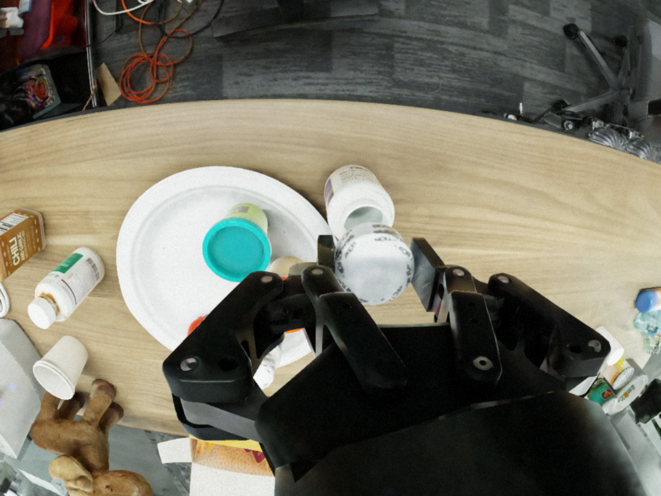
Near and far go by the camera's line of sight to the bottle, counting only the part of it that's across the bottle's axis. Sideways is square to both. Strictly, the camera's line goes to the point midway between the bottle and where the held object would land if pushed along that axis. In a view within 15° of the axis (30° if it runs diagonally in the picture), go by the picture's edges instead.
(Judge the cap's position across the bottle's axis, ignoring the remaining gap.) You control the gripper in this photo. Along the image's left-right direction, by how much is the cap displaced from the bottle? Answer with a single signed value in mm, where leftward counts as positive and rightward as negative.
+3.6 mm
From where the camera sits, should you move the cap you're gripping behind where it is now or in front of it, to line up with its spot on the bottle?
Behind
